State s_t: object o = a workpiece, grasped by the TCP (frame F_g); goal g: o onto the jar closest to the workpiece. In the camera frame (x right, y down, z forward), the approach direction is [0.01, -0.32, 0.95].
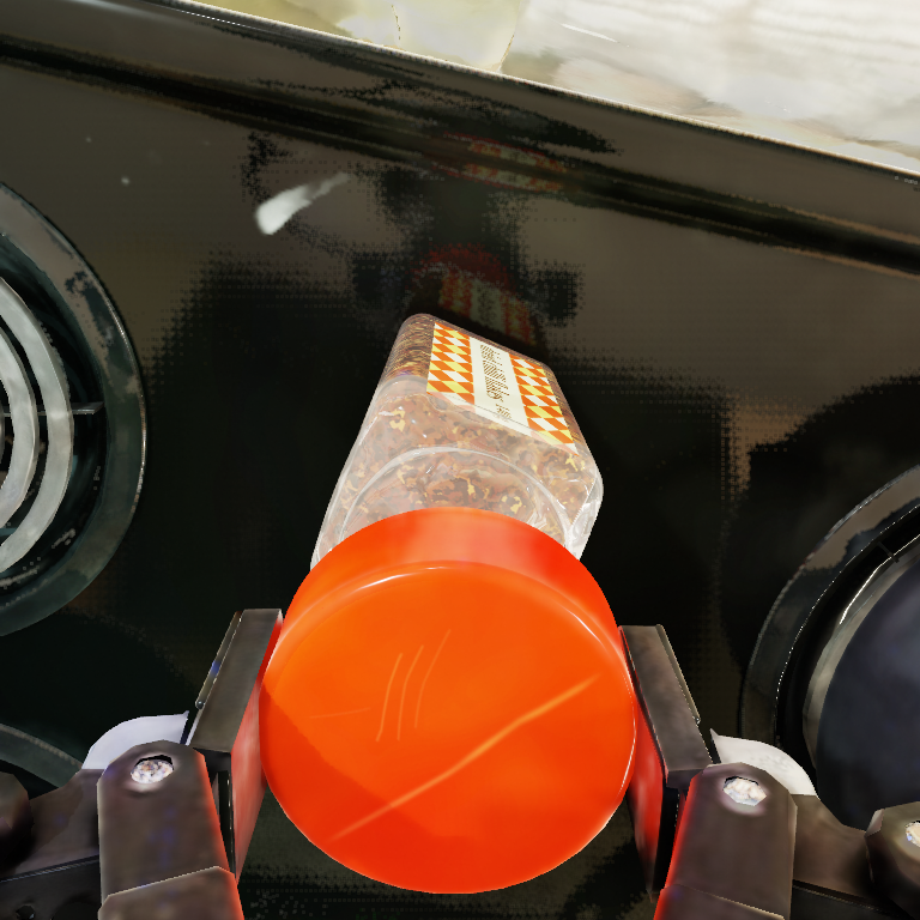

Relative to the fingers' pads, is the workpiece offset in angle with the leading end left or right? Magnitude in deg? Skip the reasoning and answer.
Right, 1 degree

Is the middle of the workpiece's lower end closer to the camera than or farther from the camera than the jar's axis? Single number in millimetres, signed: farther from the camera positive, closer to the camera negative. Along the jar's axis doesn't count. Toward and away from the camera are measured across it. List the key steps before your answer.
Leading end at (449, 664), jar at (452, 604)
Gap along the axis ≈ 30.6 mm
Pushed straight on, it lands at (452, 581)
Its miss has a component of 23.3 px closer to the camera
Scale that way ≈ 4.56 px/mm
Offset = 23.3 / 4.56 = 5.1 mm
So: -5.1

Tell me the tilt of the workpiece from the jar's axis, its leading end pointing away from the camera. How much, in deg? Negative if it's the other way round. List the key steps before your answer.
If it were straight, the workpiece would be seen about 31° from end-on
It's seen about 31° from end-on
Its rear end leans 31 - 31 = 0°
So: 0
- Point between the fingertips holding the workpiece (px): (448, 658)
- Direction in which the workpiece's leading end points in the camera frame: [0.01, -0.31, 0.95]
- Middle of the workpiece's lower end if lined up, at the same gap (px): (449, 691)
